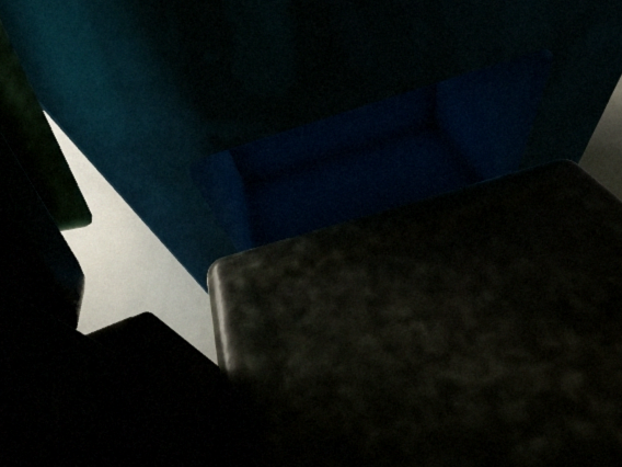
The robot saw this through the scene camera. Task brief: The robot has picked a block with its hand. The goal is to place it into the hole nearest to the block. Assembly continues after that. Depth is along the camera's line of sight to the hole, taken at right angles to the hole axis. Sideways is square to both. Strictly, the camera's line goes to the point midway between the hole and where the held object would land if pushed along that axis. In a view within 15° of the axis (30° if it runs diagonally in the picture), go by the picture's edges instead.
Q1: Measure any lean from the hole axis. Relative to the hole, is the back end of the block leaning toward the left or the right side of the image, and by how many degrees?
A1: Toward the right side, 3 degrees

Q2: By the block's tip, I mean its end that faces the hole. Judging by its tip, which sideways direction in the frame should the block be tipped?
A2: Right

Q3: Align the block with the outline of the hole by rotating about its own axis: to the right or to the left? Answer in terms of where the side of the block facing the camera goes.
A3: Left

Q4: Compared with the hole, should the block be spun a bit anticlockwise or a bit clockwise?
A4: anticlockwise

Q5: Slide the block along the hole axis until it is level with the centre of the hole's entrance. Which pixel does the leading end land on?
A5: (364, 217)

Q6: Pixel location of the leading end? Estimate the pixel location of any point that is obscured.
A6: (386, 267)

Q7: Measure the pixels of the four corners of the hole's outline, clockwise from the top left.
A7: (182, 164), (558, 43), (504, 211), (260, 286)

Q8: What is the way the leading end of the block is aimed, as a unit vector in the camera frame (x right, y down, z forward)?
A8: [-0.27, -0.73, 0.62]

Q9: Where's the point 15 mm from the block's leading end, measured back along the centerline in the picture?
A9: (432, 356)

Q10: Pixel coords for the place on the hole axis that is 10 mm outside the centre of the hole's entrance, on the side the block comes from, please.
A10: (397, 237)

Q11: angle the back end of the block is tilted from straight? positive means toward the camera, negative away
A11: -2°

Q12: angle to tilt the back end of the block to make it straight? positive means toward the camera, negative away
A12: +2°

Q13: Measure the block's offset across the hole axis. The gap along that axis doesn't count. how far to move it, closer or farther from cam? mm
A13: closer, 4.7 mm

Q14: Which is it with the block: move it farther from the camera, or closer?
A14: Move it closer to the camera, 4.7 mm.

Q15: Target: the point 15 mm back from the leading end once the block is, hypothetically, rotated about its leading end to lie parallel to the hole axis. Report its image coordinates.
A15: (426, 357)

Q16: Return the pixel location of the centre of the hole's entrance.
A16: (375, 192)

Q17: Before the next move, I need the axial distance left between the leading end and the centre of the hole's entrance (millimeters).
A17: 11.2
